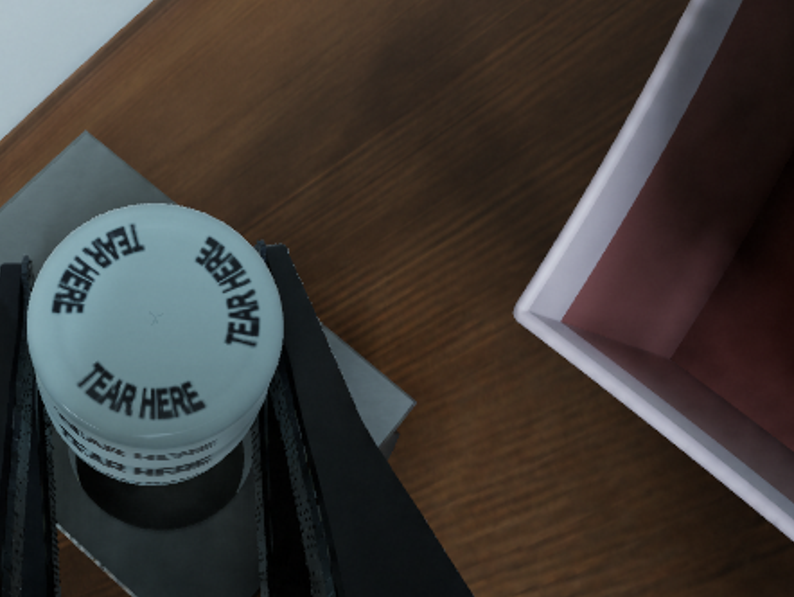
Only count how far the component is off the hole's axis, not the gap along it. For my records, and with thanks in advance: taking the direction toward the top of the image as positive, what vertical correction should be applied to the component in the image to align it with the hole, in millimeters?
-2.9 mm
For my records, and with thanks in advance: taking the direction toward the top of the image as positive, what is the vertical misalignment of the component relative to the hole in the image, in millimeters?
+2.9 mm
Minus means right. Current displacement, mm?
1.9 mm
